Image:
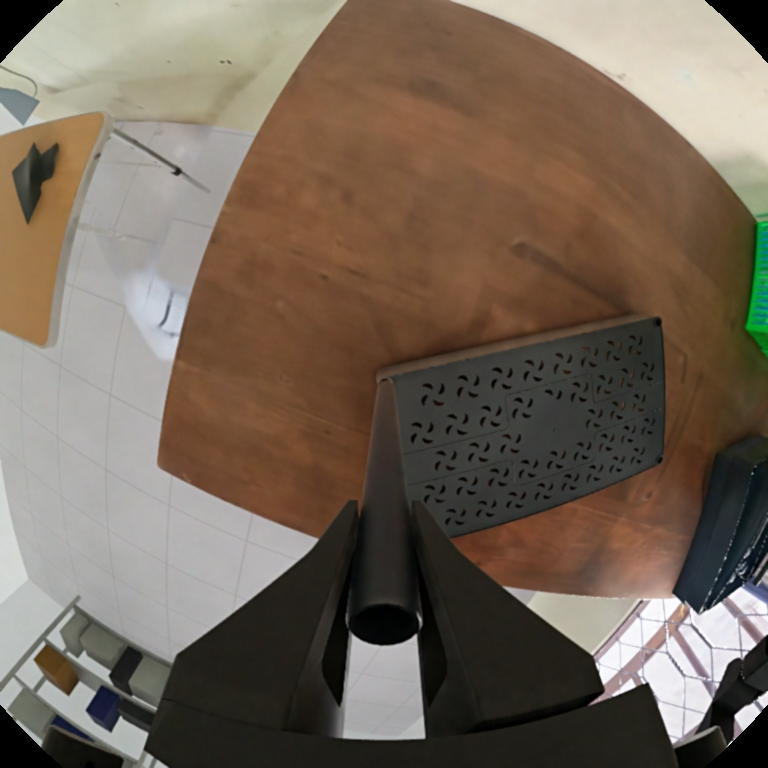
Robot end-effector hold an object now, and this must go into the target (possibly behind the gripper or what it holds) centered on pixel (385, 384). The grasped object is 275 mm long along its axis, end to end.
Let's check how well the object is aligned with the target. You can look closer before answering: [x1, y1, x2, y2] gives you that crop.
[330, 330, 430, 430]
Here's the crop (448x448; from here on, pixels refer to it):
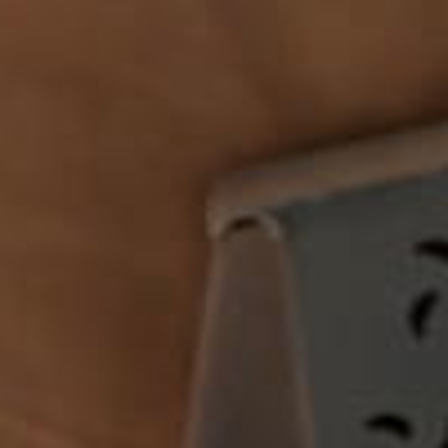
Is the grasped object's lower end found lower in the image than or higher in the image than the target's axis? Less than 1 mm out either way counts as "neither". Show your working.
Leading end at (250, 254), target at (246, 245)
Gap along the axis ≈ 33.6 mm
Pushed straight in, it lands at (247, 227)
Its miss has a component of 18.0 px toward the top of the picture
Scale that way ≈ 4.19 px/mm
Offset = 18.0 / 4.19 = 4.3 mm
Answer: higher
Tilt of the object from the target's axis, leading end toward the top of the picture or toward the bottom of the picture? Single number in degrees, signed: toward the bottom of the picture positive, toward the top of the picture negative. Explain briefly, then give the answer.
Leading end at (250, 254)
50 mm back along its center line: (250, 304)
If it were straight, that would be at (257, 306)
The difference has a component of 2.7 px toward the top of the picture
At about 5.37 px/mm, that's 2.7 / 5.37 = 0.5 mm
Its rear end leans asin(0.5 / 50) = 1° that way, so its leading end points toward the bottom of the picture
Answer: 1
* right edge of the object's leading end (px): (280, 254)
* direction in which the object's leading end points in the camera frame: [0.01, -0.17, 0.99]
